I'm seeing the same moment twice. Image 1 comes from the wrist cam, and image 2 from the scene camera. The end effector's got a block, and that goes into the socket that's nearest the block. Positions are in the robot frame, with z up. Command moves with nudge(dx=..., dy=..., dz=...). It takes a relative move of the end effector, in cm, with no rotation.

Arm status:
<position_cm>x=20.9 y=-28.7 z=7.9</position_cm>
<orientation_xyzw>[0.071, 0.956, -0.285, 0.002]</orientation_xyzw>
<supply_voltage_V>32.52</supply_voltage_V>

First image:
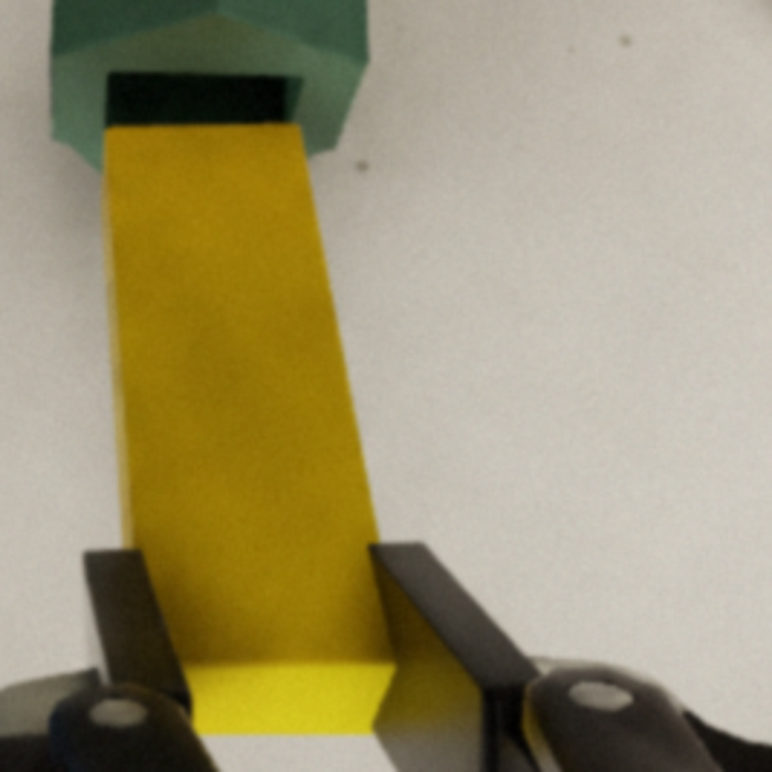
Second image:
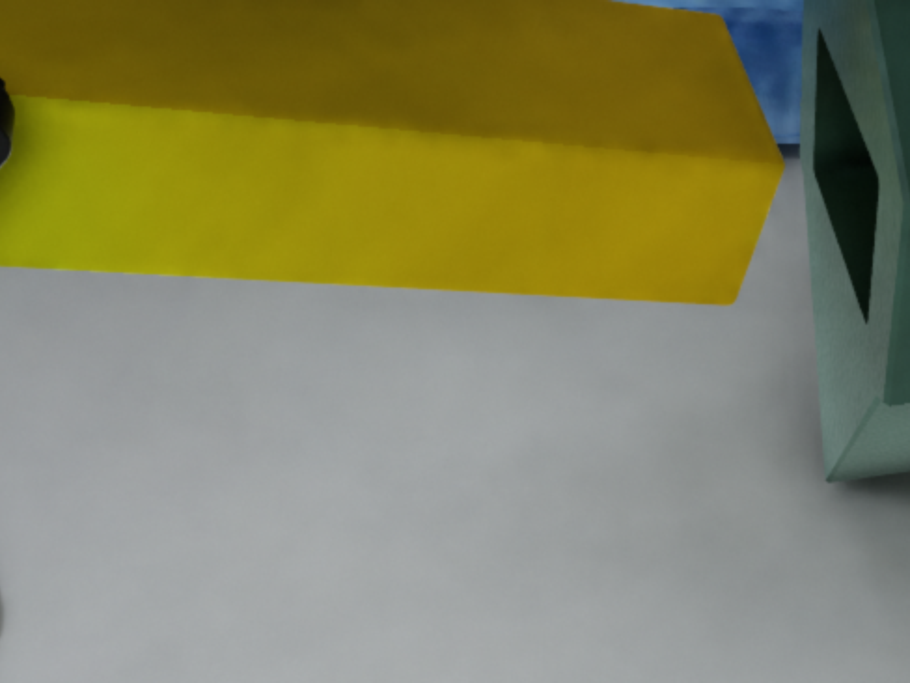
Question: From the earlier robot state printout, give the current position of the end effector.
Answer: x=20.9 y=-28.7 z=7.9
